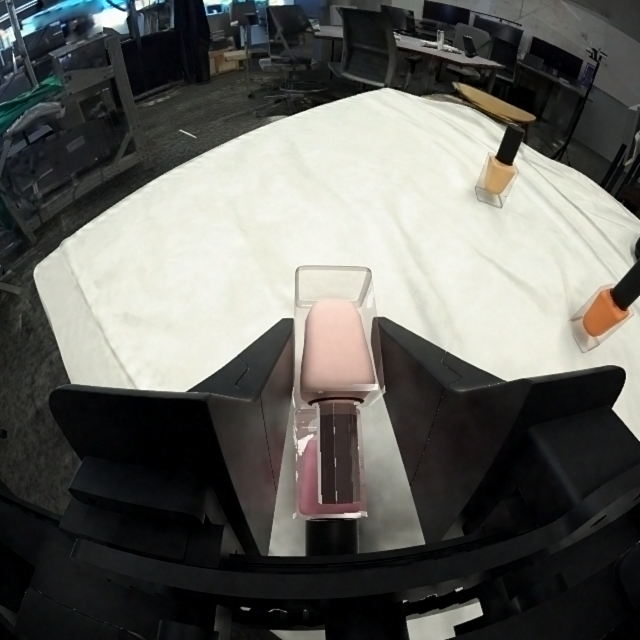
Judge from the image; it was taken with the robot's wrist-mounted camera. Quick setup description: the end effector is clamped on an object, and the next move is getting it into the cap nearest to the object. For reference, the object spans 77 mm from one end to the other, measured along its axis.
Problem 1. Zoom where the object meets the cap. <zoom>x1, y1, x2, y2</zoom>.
<zoom>230, 390, 430, 590</zoom>
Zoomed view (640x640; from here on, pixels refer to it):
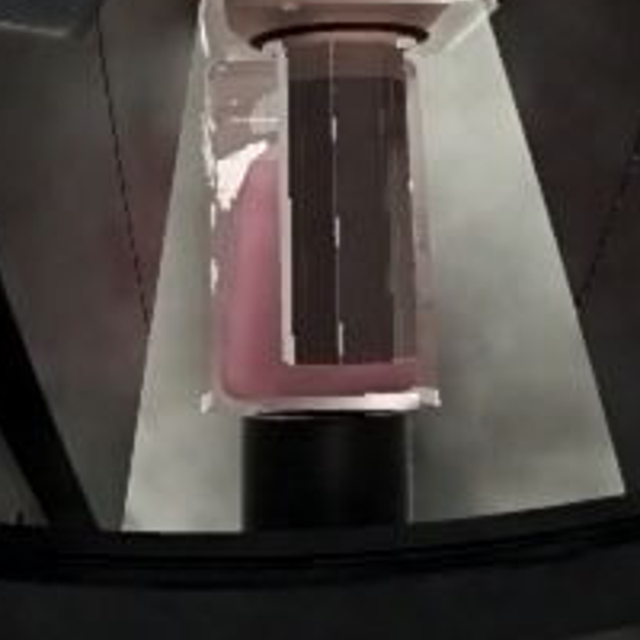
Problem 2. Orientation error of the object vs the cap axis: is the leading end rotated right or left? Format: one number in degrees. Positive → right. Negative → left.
0
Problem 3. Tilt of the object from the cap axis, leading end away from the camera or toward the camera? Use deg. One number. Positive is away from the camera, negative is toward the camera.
7
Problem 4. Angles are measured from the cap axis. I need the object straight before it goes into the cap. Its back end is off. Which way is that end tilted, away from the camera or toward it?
Toward the camera.
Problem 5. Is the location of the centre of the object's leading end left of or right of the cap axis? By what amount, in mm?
right, 3 mm
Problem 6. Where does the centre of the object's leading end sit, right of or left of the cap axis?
right
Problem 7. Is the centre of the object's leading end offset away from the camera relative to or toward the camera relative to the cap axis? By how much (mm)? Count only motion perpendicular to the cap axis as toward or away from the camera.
Can't tell exactly from this view: probably between 25 mm toward and 4 mm away. I'd look again from closer, or from another side.
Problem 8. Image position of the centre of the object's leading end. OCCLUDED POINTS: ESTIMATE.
(349, 359)
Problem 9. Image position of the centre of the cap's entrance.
(324, 413)
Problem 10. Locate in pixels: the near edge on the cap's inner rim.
(323, 416)
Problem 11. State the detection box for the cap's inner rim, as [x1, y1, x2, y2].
[253, 409, 396, 416]
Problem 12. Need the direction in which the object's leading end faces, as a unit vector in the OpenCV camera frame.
[0.02, 0.90, -0.44]
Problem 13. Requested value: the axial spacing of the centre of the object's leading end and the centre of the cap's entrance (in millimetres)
6 mm
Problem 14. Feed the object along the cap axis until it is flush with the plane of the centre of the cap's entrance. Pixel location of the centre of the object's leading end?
(351, 415)
